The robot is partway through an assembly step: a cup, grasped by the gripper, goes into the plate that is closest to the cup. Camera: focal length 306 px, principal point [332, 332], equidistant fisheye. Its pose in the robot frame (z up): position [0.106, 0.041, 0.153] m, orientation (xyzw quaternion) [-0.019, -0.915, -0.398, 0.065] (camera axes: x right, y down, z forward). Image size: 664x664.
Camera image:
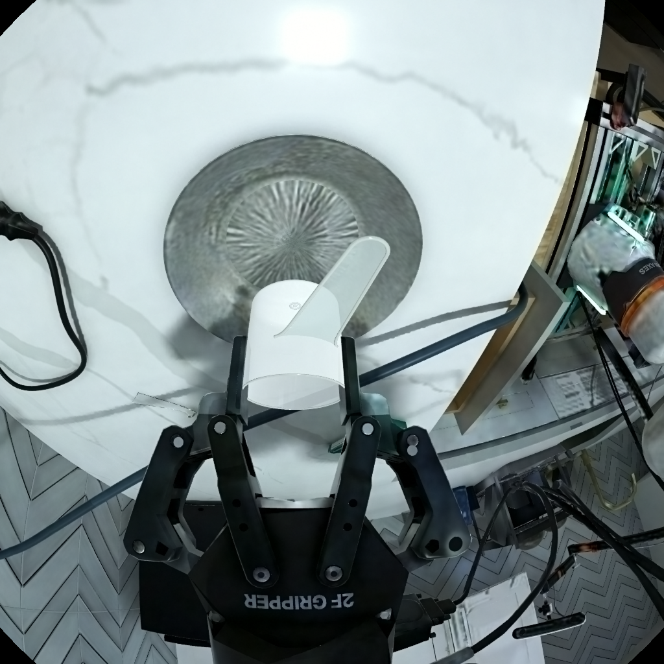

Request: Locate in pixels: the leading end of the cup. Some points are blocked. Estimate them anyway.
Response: [295, 304]

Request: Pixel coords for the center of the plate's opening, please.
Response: [294, 268]

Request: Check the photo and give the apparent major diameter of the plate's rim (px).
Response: 255 px

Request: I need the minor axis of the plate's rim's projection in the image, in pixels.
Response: 213 px

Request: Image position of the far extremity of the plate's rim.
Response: [300, 352]

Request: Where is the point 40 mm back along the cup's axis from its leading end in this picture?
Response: [294, 377]

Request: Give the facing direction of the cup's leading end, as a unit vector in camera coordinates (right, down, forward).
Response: [-0.05, -0.86, 0.51]

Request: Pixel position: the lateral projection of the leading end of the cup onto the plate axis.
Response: [295, 276]

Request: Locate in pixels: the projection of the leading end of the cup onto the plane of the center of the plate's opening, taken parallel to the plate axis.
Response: [294, 296]

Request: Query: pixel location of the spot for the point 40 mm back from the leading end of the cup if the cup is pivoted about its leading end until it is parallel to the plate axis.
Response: [300, 367]

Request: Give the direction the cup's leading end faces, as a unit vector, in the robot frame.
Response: [-0.08, -0.22, -0.97]

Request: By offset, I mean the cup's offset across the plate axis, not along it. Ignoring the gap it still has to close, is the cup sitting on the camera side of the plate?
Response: No

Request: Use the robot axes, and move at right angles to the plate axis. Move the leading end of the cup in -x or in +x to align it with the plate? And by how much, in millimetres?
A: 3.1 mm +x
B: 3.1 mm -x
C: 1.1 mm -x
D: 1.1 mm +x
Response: C

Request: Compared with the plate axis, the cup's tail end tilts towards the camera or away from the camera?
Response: Away

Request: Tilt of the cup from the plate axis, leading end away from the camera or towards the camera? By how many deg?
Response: Towards, 13 deg

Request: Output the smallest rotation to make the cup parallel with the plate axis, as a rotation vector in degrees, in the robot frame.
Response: [13, -5, 0]

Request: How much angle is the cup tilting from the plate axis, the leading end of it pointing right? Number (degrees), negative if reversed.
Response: +5

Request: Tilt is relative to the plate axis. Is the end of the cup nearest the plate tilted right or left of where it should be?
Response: right
